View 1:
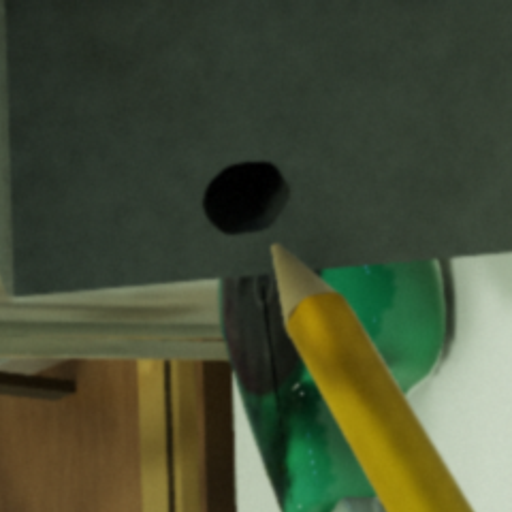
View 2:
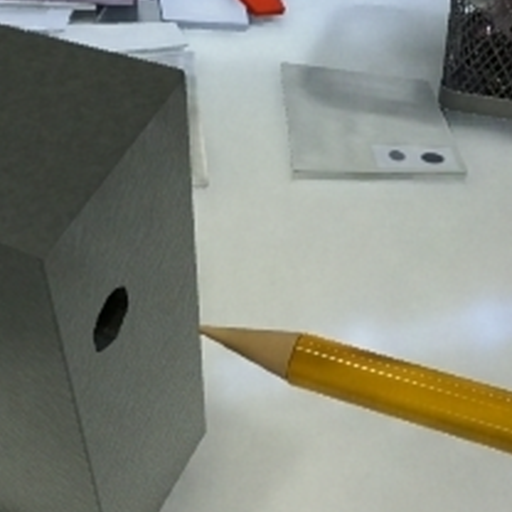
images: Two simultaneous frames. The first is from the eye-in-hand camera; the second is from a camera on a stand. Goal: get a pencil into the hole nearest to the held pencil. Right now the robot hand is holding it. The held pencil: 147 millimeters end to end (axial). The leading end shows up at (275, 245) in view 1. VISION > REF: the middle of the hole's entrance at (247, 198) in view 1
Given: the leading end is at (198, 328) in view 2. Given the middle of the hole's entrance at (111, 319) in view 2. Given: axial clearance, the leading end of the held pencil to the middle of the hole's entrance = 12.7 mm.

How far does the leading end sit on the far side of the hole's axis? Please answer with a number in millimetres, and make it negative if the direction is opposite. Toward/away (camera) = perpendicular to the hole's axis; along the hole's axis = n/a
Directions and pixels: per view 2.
0.3

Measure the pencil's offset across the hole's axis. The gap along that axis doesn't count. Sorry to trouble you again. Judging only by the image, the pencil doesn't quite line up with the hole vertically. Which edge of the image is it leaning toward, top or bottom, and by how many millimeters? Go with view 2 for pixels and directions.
Top, 3.4 mm

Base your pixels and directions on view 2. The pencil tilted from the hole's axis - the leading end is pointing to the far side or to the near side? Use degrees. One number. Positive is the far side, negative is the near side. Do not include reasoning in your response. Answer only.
-0.5

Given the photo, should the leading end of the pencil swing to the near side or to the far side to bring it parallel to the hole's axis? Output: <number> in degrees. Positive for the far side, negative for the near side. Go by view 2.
0.5
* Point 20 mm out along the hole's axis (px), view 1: (310, 308)
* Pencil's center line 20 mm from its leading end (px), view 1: (339, 355)
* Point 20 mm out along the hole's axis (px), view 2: (237, 370)
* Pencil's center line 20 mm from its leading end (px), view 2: (341, 371)
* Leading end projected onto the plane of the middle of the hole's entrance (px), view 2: (120, 298)
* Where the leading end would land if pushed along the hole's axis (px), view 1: (236, 177)
